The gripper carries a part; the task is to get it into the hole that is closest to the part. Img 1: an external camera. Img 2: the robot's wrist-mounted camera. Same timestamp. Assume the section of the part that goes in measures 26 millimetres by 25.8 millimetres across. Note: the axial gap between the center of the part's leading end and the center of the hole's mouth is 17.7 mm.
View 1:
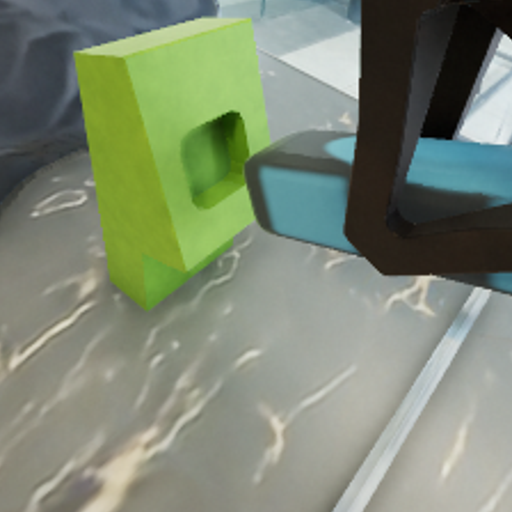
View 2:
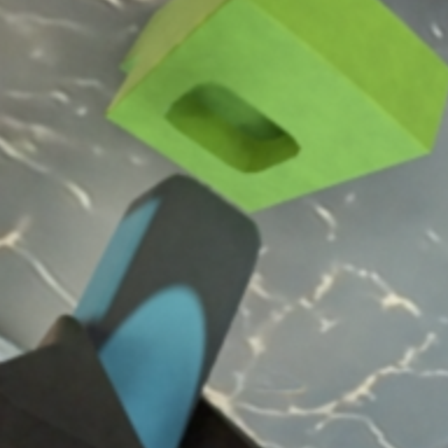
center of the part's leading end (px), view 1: (271, 178)
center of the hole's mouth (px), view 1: (219, 160)
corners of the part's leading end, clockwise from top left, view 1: (236, 161), (288, 131), (300, 193), (253, 229)
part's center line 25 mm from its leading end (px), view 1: (340, 190)
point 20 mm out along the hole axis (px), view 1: (268, 172)
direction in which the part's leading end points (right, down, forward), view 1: [-0.78, -0.12, 0.61]
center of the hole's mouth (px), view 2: (229, 131)
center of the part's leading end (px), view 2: (201, 208)
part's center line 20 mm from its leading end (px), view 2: (165, 285)
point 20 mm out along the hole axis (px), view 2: (193, 204)
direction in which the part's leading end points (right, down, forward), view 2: [0.41, -0.87, 0.29]
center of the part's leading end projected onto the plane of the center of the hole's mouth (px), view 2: (232, 144)
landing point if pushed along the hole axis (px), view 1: (229, 167)
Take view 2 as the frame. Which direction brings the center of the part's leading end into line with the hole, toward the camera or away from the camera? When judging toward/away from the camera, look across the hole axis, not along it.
toward
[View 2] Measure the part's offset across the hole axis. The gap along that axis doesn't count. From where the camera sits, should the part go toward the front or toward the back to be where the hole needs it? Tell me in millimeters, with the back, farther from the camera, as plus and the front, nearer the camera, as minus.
-5 mm
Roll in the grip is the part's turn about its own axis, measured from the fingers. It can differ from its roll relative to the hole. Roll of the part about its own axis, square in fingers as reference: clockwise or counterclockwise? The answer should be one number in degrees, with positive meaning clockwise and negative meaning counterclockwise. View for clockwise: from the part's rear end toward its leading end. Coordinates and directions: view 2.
0
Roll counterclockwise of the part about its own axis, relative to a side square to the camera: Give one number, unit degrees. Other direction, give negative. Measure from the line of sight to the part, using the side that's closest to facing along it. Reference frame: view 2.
-20
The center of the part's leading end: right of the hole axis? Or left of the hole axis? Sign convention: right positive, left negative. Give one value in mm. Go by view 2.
2
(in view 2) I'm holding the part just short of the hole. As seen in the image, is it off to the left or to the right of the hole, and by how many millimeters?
To the right, 2 mm
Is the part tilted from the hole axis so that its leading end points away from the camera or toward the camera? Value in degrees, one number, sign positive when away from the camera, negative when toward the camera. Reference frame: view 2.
5
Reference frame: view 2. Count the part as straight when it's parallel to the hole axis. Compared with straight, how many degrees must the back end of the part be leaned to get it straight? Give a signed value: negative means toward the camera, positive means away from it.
+5°
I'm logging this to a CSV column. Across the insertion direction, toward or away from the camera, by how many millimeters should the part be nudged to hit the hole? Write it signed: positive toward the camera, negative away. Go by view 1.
5
